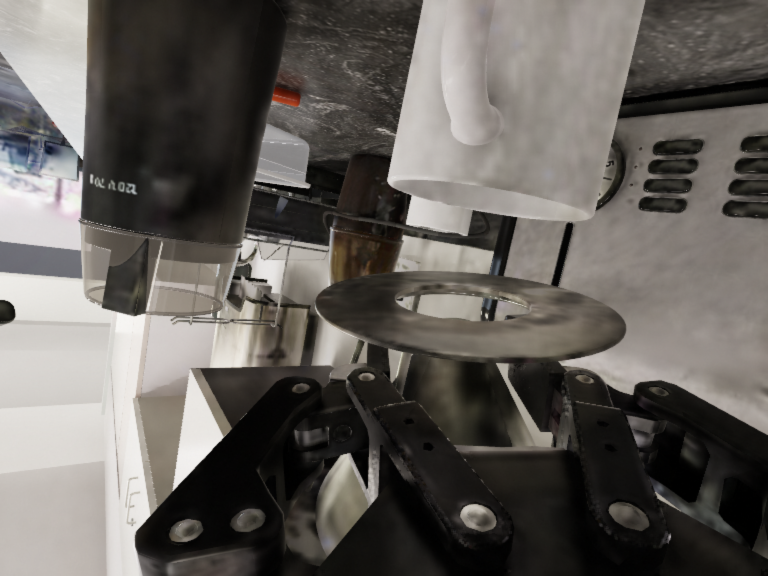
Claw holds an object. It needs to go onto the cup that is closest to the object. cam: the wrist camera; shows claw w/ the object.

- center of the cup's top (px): x=485, y=202
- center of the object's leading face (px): x=461, y=299
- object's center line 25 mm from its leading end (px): x=456, y=366
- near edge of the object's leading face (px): x=453, y=354
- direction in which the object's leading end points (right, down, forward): [0.03, -0.97, -0.24]
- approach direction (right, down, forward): [0.19, -0.97, -0.12]
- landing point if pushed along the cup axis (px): x=484, y=193
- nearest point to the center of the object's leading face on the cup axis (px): x=464, y=293
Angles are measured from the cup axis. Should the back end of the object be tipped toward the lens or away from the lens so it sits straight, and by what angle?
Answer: Toward the lens, 9°
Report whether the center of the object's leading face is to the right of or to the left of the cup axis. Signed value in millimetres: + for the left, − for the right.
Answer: +0.8
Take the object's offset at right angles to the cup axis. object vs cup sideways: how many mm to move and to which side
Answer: 0.8 mm, right
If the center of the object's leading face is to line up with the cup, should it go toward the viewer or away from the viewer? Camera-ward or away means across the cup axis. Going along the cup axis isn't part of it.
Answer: away
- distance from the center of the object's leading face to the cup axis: 23.9 mm
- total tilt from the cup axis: 12°
